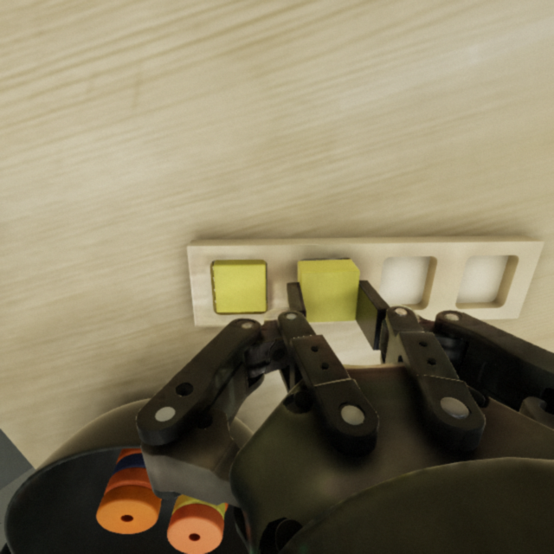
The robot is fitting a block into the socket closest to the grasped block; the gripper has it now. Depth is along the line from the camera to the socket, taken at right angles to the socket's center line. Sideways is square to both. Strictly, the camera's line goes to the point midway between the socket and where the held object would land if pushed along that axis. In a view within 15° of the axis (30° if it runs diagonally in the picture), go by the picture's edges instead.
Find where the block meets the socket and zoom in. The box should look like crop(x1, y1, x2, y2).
crop(250, 210, 390, 350)
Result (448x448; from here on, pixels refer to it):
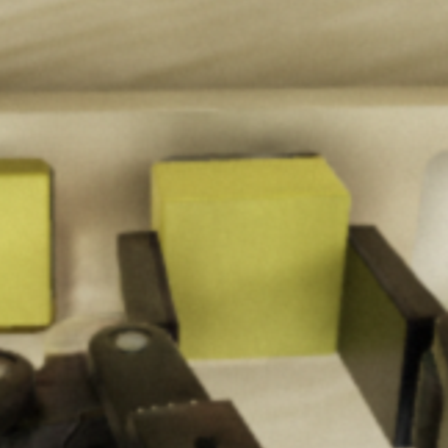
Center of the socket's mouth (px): (237, 244)
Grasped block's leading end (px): (234, 237)
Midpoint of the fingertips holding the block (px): (241, 277)
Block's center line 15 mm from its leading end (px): (250, 274)
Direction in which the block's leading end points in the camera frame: [-0.04, -0.40, 0.92]
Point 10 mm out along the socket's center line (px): (248, 266)
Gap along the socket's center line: 0.0078 m
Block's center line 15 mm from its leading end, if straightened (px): (252, 272)
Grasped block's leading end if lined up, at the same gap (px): (245, 261)
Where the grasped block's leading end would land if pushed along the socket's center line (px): (226, 220)
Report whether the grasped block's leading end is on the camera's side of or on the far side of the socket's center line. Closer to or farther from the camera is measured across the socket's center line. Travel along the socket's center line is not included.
Camera's side
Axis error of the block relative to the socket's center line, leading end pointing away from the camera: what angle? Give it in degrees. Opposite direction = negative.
-0.7
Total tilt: 1.7°
